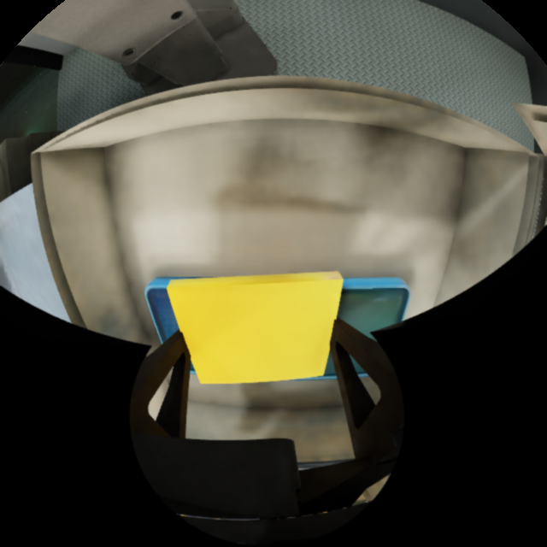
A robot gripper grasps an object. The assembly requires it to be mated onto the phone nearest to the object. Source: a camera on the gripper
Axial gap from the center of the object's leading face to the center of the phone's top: 13 mm
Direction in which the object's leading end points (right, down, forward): [-0.09, -0.50, 0.86]

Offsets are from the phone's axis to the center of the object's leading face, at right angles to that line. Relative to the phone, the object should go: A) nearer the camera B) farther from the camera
B

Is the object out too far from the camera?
No
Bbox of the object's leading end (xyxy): [170, 270, 338, 374]
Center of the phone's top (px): (275, 342)
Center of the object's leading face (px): (258, 333)

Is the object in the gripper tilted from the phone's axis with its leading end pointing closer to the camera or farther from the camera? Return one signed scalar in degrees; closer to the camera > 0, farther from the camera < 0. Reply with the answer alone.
+3.2

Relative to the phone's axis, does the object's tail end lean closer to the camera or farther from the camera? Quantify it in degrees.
Farther, 3.2 degrees

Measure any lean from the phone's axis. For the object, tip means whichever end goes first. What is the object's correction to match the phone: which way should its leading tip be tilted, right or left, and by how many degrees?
Right, 8.1 degrees

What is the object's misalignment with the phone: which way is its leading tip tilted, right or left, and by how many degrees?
Left, 8.1 degrees
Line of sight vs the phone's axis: 43.2 degrees
